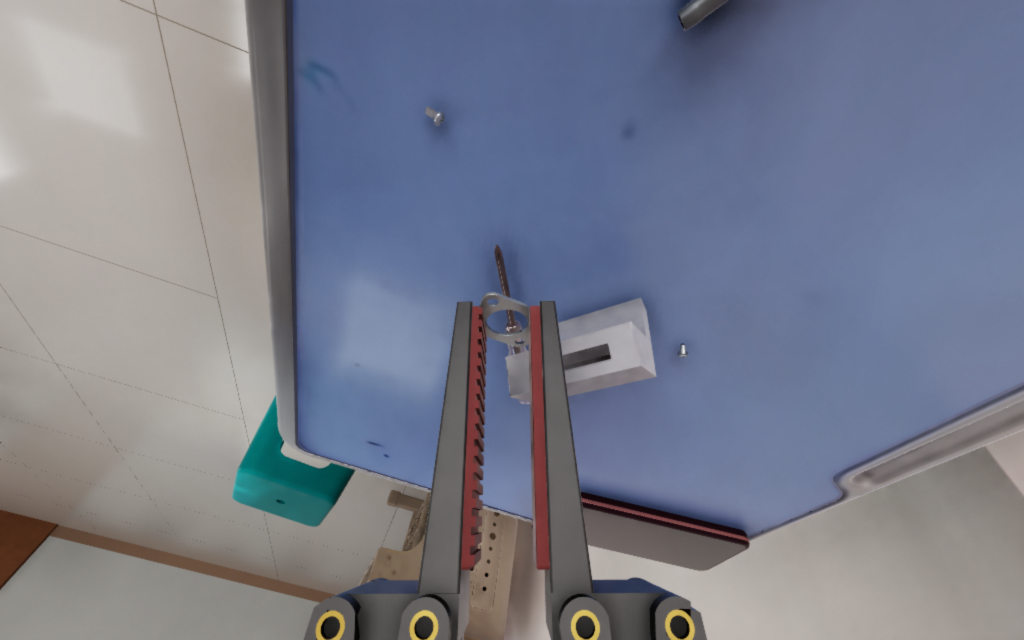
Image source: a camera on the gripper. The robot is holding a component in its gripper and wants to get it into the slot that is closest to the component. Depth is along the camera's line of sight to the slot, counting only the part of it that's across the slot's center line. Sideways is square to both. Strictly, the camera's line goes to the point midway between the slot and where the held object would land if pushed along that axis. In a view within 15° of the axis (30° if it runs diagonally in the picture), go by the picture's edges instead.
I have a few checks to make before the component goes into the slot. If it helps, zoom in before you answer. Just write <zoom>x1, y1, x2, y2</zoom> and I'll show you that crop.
<zoom>420, 230, 660, 470</zoom>
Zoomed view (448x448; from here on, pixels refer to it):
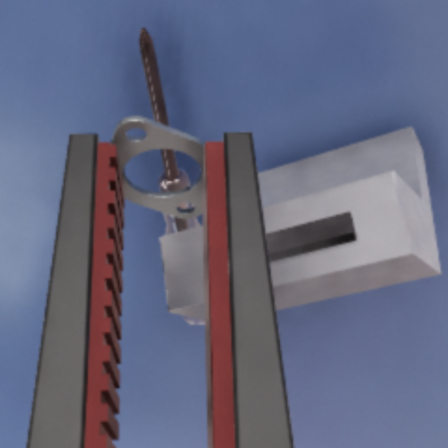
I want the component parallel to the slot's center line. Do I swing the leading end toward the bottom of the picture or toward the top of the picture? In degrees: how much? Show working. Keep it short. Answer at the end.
Leading end at (193, 216)
30 mm back along its center line: (127, 120)
If it were straight, that would be at (104, 176)
The difference has a component of 61.1 px toward the top of the picture
At about 6.16 px/mm, that's 61.1 / 6.16 = 9.9 mm
Its tail end leans asin(9.9 / 30) = 19° that way, so its leading end points toward the bottom of the picture
Answer: up, 19°
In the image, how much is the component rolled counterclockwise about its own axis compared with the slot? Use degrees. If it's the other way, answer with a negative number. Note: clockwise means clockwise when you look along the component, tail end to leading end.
+1
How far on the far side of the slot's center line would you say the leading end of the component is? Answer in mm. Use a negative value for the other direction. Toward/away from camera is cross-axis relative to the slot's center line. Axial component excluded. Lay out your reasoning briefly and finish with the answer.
Leading end at (193, 216), slot at (292, 241)
Gap along the axis ≈ 19.0 mm
Pushed straight in, it lands at (234, 234)
Its miss has a component of 55.3 px to the far side
Scale that way ≈ 4.36 px/mm
Offset = 55.3 / 4.36 = 12.7 mm
Answer: +12.7
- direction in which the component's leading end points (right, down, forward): [0.38, 0.57, 0.73]
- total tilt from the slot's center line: 20°
